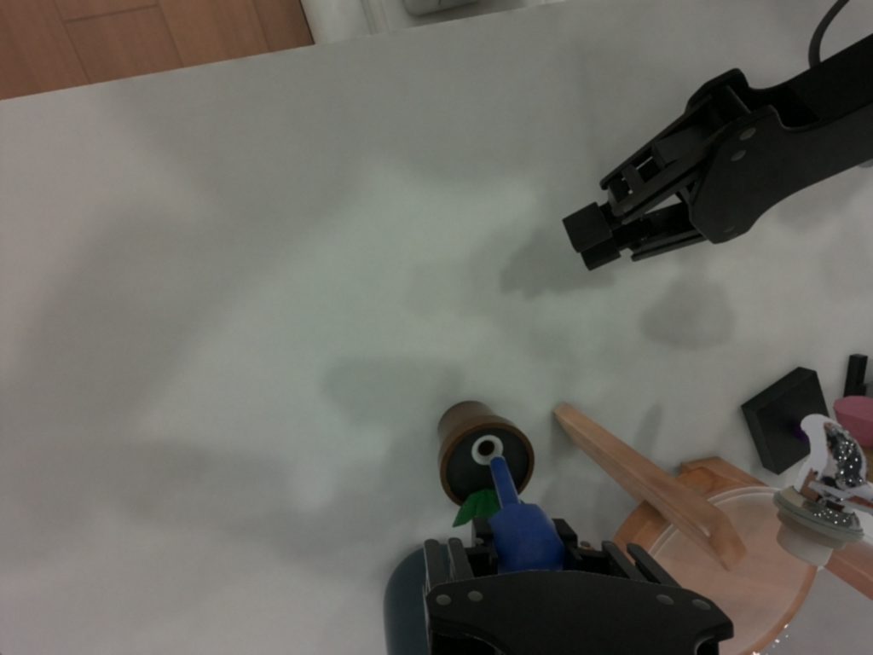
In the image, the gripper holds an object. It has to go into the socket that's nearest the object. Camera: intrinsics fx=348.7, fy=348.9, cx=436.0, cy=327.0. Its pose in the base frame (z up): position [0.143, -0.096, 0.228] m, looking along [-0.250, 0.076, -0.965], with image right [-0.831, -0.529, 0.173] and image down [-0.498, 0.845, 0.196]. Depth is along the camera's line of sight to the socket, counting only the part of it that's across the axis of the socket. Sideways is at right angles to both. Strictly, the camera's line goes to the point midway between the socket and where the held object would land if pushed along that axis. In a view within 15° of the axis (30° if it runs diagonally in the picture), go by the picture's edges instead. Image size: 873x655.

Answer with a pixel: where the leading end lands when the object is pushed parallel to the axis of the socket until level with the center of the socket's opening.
(493, 454)
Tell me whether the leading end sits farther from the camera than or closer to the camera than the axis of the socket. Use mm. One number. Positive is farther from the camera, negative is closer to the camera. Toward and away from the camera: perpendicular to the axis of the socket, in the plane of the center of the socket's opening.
5.9
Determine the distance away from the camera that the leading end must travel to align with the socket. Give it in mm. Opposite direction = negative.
-5.9
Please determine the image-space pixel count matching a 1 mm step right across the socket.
1.5
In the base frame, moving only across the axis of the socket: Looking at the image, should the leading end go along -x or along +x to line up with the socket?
+x
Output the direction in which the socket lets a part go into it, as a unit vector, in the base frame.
[0.00, 0.00, -1.00]
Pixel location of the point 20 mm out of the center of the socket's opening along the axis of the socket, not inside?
(497, 467)
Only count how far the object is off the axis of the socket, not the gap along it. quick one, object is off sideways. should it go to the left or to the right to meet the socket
to the left
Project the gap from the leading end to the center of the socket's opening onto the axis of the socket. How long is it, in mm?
3.7 mm
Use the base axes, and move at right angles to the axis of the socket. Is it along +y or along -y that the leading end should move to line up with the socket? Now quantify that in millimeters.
-y, 0.8 mm
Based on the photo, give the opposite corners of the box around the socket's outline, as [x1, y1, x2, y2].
[476, 440, 497, 460]
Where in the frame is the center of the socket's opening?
(487, 450)
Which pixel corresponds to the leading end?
(495, 457)
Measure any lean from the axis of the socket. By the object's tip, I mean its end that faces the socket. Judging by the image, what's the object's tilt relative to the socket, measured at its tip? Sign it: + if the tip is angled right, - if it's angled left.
7.8°
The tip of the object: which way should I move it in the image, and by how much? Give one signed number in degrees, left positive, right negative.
7.8°
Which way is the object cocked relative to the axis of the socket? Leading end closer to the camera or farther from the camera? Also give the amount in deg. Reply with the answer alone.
farther, 5.2°
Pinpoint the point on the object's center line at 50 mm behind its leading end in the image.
(512, 509)
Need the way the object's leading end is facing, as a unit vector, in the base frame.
[-0.14, -0.08, -0.99]
